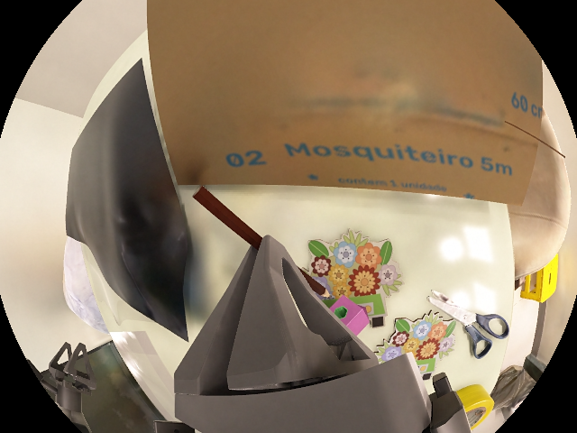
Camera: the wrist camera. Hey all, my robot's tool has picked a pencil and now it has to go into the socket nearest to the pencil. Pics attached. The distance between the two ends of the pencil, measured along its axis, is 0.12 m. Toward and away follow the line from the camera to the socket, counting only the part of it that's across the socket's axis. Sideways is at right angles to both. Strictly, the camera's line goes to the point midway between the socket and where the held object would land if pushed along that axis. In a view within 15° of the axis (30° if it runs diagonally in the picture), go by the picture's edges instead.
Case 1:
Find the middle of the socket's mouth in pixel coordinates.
(340, 312)
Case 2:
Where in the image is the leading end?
(330, 297)
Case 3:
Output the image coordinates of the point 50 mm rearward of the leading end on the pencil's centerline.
(291, 268)
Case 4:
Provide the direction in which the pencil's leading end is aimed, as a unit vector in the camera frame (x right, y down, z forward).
[0.60, 0.61, 0.52]
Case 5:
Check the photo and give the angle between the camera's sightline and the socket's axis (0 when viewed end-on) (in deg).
31.4°
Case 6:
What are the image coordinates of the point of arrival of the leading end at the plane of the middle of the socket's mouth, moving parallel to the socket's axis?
(339, 308)
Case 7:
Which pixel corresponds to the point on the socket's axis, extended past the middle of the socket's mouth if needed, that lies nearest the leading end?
(332, 301)
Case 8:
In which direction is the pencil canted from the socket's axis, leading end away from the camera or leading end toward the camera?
Away
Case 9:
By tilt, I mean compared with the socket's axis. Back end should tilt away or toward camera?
away
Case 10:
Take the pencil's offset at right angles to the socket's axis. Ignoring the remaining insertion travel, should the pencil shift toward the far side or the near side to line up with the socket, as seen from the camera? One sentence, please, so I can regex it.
It should shift toward the near side.
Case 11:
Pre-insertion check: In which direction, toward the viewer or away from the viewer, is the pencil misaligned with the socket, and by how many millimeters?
Away from the viewer, 3.9 mm
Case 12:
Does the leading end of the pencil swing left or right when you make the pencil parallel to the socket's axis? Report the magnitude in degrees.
Left, 10.2°
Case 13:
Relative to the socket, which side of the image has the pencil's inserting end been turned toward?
Right
